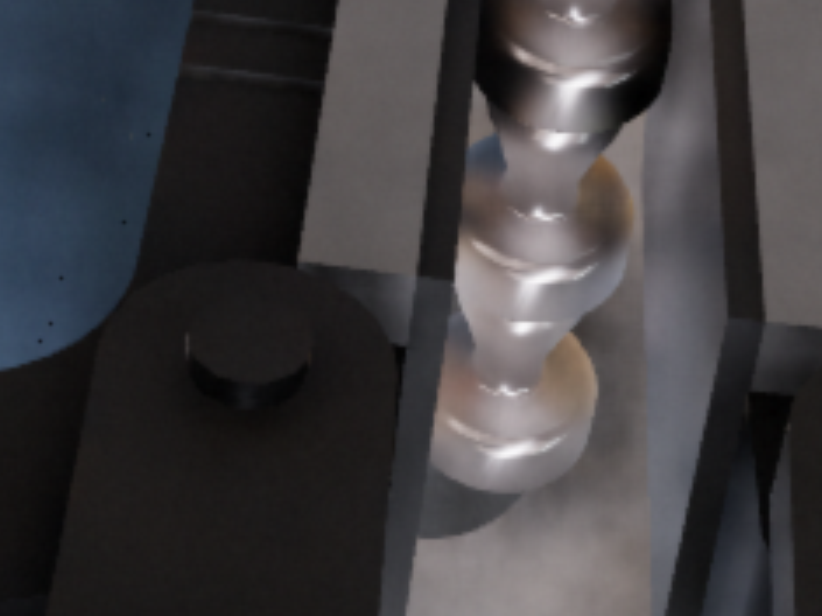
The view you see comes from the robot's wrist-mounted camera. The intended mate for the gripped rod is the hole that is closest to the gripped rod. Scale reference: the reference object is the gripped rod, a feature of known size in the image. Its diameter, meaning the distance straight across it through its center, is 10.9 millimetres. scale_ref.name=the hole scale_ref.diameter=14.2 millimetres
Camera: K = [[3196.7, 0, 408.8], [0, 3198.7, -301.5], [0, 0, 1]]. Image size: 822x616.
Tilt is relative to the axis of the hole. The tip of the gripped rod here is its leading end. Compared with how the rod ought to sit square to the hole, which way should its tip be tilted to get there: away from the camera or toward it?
Away from the camera
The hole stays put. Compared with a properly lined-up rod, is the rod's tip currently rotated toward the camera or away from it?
The tip is rotated 8° toward the camera.
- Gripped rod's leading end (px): (497, 421)
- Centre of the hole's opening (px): (423, 428)
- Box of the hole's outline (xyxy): [304, 323, 541, 538]
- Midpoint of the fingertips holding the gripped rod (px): (571, 55)
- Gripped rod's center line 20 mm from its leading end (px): (537, 202)
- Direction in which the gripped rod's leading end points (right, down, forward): [-0.09, 0.75, 0.65]
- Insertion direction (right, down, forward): [-0.08, 0.66, 0.75]
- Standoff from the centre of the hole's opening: 1.6 mm
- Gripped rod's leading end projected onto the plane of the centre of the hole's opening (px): (494, 434)
